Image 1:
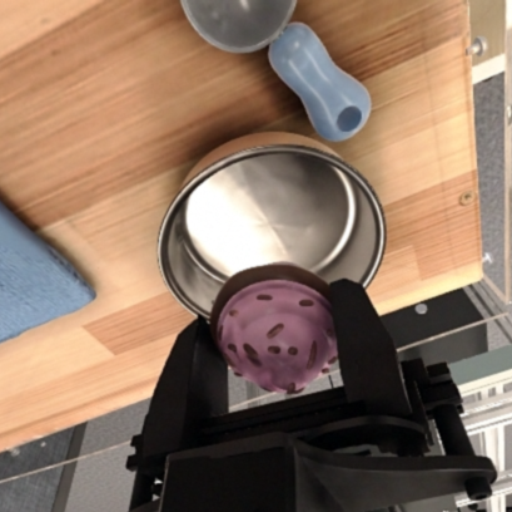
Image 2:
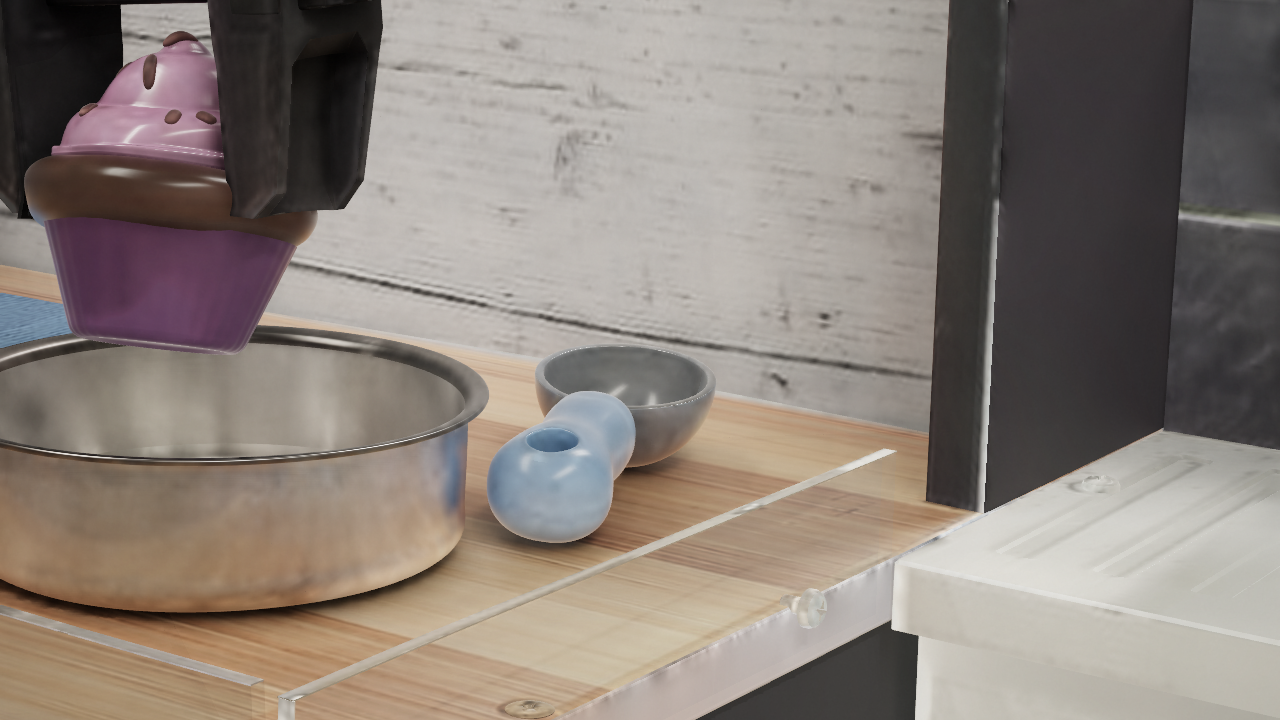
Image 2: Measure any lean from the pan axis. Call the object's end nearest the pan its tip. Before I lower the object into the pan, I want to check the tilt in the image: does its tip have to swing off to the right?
Yes
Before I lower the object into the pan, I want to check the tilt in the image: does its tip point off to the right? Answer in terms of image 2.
No
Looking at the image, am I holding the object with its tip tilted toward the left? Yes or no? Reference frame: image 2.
Yes
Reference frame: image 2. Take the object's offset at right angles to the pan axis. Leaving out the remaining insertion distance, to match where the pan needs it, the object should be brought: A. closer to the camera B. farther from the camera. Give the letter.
B
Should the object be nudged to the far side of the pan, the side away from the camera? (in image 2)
Yes
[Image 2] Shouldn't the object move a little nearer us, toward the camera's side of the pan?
No
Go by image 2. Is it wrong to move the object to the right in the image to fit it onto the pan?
No
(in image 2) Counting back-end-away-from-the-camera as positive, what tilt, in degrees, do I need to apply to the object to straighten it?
-16 degrees
